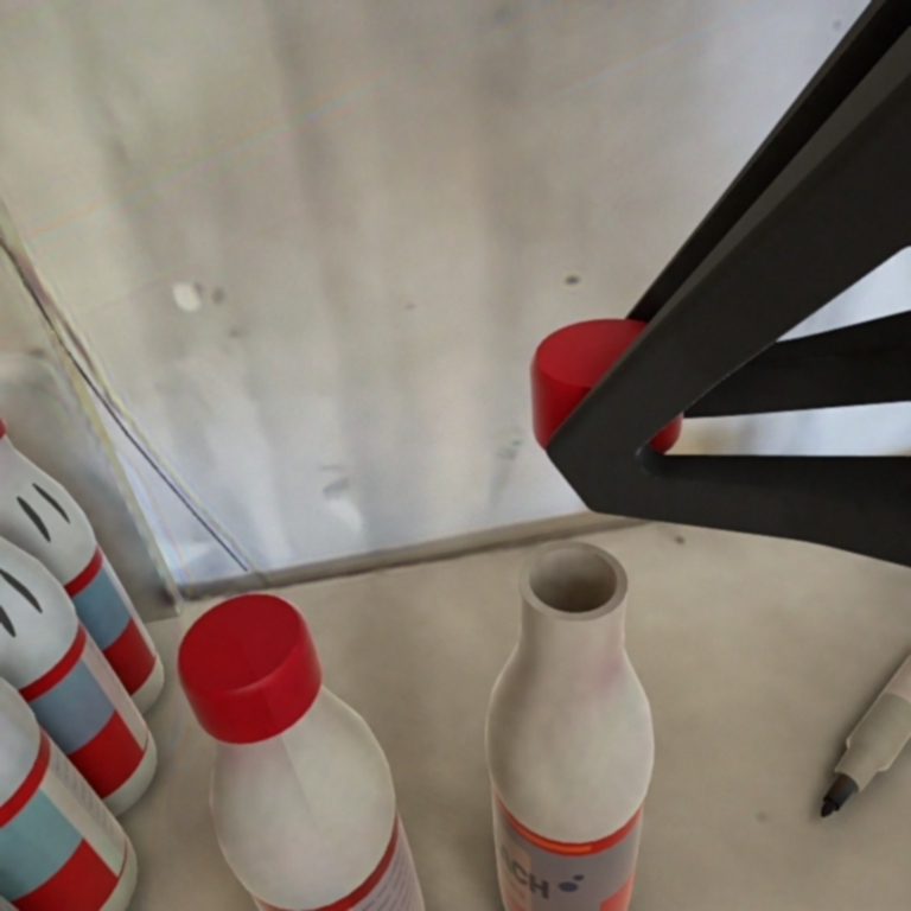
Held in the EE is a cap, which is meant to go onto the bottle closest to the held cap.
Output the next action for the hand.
Tilt the cap's rear end 3 degrees right, pivoting on its lower end. Shift the cap 4.6 mm left and 5.0 mm towards the camera. Then slide it straight on.
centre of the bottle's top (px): (572, 578)
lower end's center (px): (605, 424)
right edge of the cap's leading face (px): (682, 423)
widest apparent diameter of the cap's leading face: 150 px
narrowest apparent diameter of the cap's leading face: 85 px
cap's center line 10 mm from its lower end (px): (605, 374)
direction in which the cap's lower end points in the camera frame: [0.13, 0.79, 0.60]
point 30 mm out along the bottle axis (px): (576, 457)
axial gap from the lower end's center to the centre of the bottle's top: 33.6 mm
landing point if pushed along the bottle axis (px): (597, 562)
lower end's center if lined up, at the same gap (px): (576, 439)
